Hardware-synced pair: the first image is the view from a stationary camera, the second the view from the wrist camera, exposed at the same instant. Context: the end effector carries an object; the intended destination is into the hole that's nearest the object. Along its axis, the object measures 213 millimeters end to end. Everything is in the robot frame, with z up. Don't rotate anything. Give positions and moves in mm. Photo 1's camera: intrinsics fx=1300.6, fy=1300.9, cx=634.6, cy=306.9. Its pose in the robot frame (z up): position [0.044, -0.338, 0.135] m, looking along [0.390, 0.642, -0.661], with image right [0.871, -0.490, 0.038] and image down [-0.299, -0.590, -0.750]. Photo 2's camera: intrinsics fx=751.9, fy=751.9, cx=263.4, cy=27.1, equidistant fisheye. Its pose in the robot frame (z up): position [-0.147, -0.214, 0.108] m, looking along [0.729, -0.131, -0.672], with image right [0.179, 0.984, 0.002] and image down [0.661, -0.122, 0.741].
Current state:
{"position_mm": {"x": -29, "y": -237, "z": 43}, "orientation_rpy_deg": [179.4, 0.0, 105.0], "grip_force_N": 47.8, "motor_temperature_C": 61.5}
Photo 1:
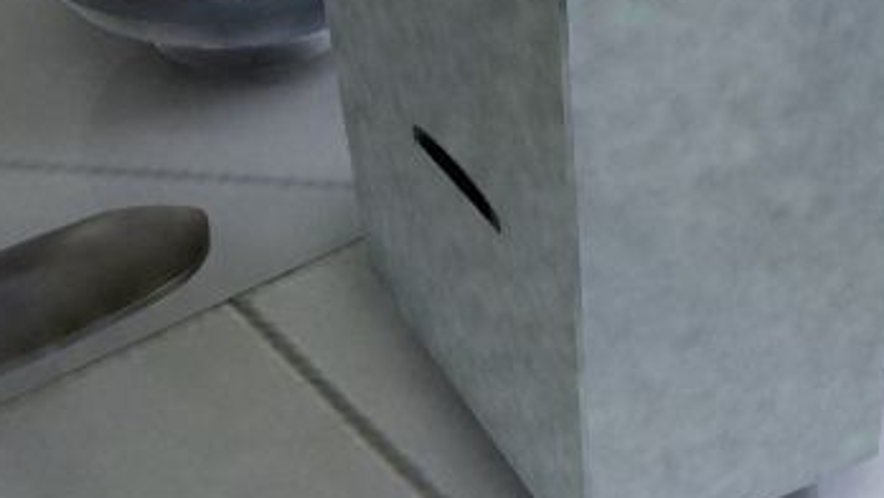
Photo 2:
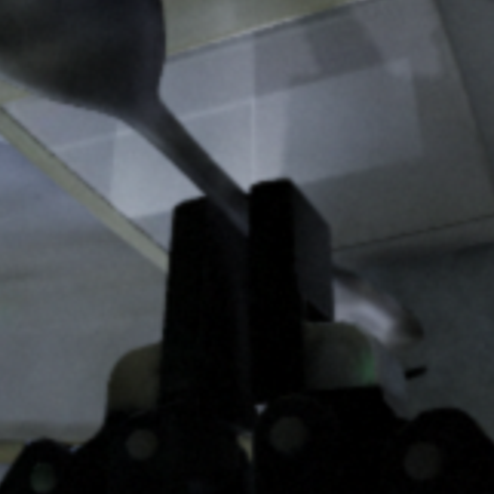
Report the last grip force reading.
47.8 N
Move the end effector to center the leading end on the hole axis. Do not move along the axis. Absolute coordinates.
{"x": -29, "y": -242, "z": 43}
